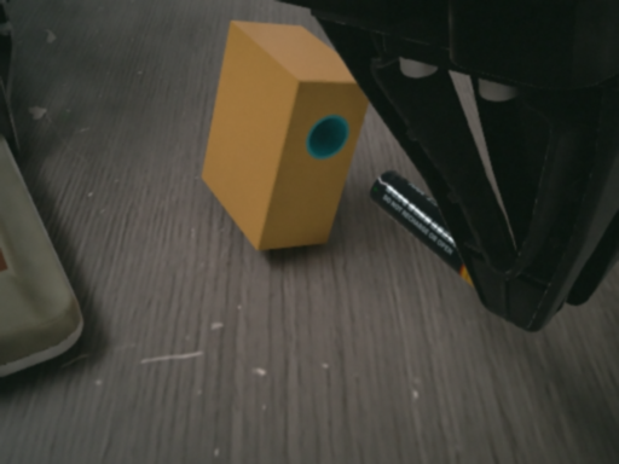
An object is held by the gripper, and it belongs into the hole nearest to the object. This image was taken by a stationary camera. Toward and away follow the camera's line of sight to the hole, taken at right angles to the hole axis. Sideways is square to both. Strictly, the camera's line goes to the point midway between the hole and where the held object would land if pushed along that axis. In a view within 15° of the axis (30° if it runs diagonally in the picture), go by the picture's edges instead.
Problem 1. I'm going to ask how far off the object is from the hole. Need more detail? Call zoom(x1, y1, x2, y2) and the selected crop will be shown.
zoom(260, 50, 470, 260)
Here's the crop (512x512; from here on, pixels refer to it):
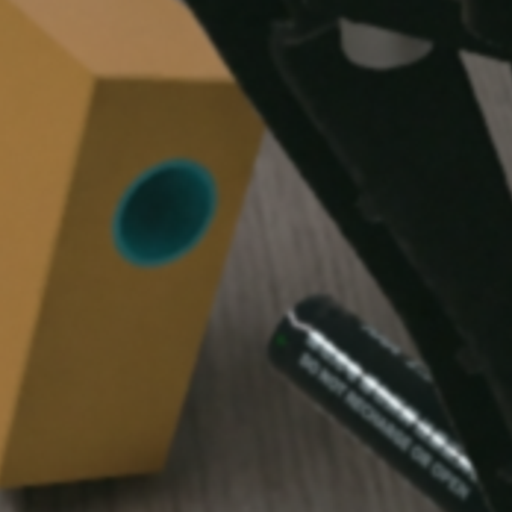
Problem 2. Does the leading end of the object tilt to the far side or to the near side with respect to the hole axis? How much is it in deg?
near side, 12 degrees
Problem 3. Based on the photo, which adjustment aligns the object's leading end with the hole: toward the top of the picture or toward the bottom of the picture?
down
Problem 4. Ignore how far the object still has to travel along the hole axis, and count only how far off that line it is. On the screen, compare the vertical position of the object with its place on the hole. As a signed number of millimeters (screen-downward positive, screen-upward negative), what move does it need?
+0.7 mm
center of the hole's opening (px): (165, 214)
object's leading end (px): (298, 329)
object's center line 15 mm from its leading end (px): (395, 408)
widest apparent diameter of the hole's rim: 104 px
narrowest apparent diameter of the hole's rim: 76 px
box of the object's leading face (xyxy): [262, 288, 333, 368]
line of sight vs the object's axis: 60 degrees
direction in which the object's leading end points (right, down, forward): [-0.62, -0.58, 0.52]
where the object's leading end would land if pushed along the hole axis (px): (171, 211)
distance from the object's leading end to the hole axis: 0.8 mm
